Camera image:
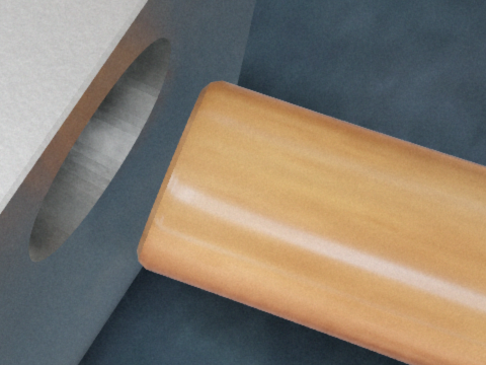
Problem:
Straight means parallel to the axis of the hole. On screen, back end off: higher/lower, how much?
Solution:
Higher, 8.3°
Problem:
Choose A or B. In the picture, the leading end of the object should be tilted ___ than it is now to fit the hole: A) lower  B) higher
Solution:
B
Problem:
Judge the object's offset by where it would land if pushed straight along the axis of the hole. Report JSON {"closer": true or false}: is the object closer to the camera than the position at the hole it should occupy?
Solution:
{"closer": false}
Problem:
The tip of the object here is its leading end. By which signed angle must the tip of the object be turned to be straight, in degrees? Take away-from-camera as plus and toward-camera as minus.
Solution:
+8.1°
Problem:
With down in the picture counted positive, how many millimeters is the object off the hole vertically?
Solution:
-2 mm
